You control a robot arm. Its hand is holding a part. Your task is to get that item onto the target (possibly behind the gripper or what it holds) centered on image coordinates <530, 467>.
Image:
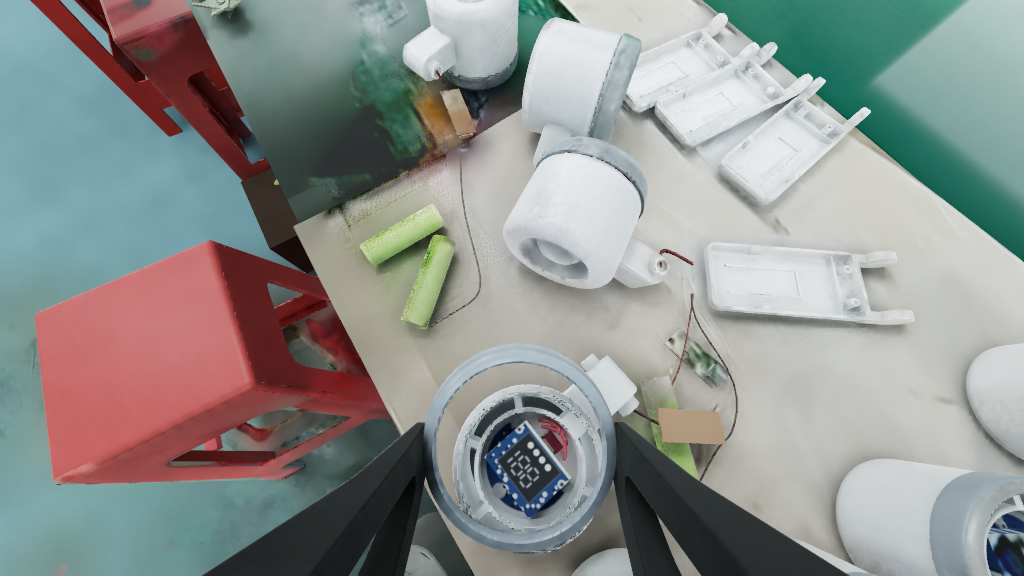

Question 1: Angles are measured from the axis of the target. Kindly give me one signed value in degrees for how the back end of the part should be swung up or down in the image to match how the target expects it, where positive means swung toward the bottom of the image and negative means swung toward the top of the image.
-13°

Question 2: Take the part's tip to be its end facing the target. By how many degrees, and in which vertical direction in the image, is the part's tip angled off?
13° up

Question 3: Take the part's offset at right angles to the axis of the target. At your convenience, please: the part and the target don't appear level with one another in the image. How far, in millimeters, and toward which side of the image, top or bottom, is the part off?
Toward the top, 11 mm

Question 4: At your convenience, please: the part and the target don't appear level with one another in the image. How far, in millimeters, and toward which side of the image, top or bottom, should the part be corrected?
Toward the bottom, 11 mm

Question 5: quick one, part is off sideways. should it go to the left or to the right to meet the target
to the right
